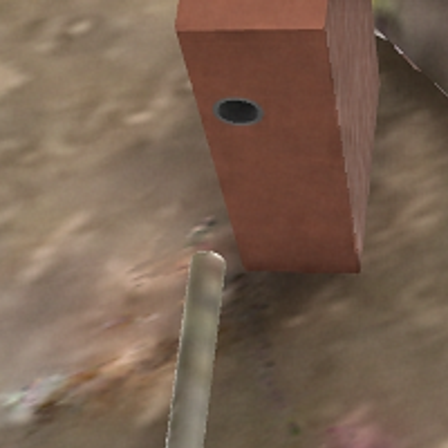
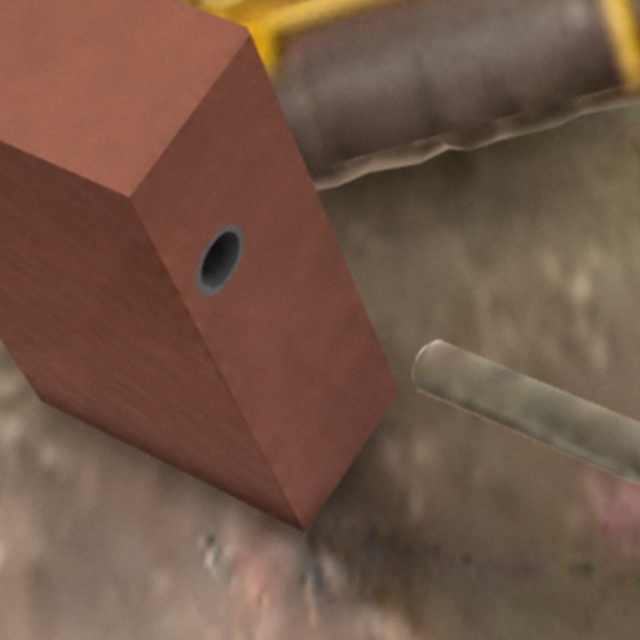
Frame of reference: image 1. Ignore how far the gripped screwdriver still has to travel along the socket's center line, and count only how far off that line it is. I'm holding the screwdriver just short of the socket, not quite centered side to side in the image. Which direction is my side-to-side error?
Leftward.
